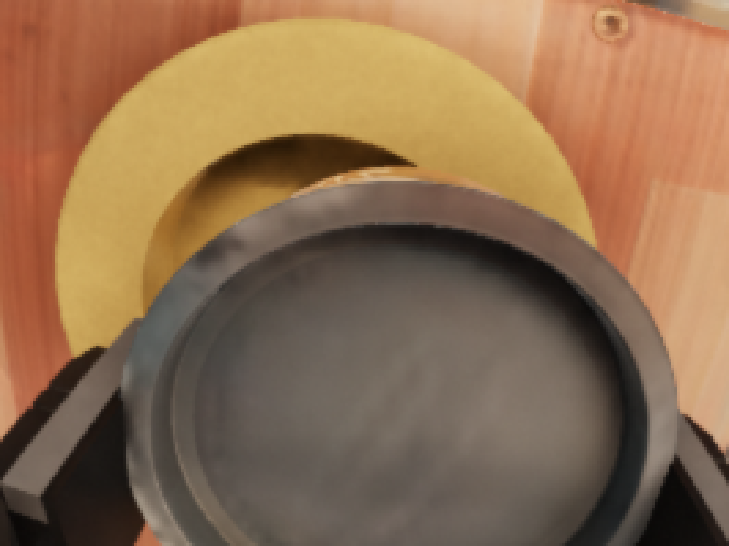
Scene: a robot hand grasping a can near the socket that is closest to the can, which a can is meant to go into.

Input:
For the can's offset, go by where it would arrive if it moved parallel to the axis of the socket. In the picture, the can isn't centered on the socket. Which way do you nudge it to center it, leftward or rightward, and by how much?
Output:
Leftward, 14.7 mm
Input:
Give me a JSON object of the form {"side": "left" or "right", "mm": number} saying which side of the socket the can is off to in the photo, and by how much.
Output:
{"side": "right", "mm": 14.7}
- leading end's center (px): [397, 361]
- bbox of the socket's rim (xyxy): [141, 134, 498, 465]
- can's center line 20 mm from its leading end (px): [397, 428]
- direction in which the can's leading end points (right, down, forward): [-0.04, -0.32, 0.95]
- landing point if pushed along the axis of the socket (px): [397, 321]
